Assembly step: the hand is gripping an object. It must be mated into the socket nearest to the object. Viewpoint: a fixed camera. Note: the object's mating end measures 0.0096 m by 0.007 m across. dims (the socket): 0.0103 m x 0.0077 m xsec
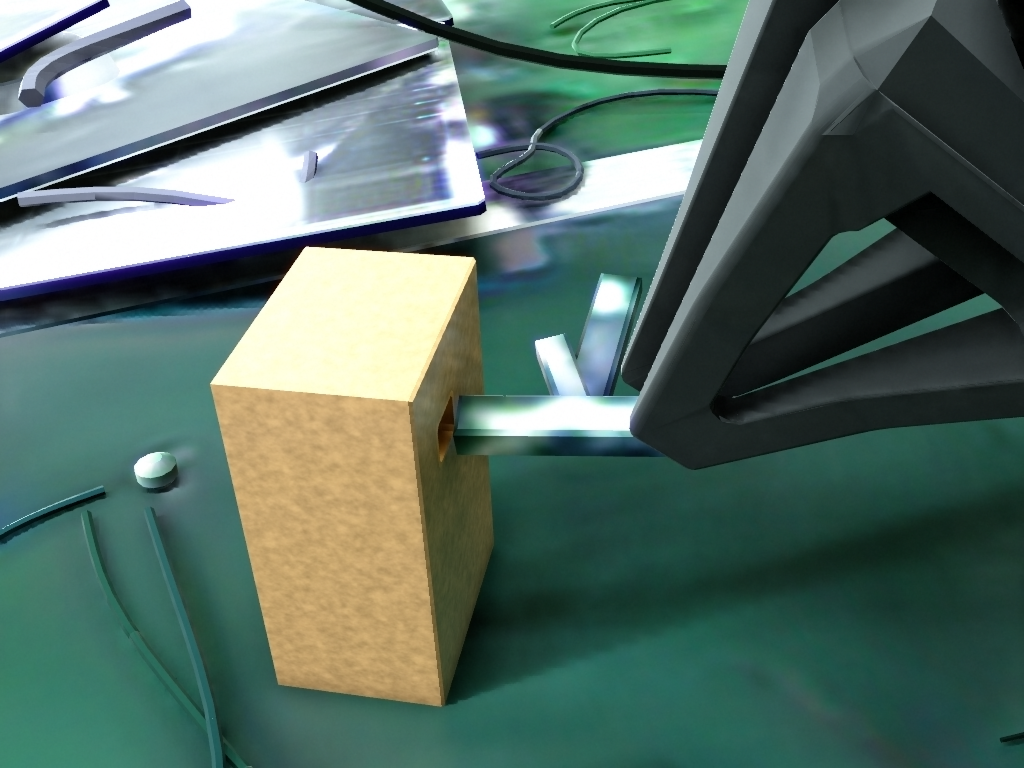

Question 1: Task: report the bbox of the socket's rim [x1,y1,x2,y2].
[437, 393, 454, 465]

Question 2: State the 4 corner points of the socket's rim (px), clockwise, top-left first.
(451, 393), (454, 428), (440, 465), (437, 428)

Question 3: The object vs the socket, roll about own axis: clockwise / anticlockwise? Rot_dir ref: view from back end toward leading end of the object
anticlockwise

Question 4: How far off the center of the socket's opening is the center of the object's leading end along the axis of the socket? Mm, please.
0.7 mm

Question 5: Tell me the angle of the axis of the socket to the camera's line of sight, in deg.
76.6°

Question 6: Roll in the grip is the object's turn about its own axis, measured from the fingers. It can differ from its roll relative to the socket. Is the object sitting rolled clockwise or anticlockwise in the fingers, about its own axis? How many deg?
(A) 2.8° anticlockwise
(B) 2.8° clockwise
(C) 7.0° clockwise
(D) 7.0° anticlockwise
D

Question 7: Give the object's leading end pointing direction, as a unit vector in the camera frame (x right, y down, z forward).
[-0.98, -0.04, 0.17]

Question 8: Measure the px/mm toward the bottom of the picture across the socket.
5.9

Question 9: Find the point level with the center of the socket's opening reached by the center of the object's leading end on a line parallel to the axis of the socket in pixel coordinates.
(453, 424)

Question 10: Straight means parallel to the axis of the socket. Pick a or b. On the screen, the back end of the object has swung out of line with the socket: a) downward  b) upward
b

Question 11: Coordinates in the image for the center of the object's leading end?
(456, 424)

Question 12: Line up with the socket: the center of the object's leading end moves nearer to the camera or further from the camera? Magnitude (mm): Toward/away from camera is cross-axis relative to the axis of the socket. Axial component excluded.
nearer, 5.0 mm
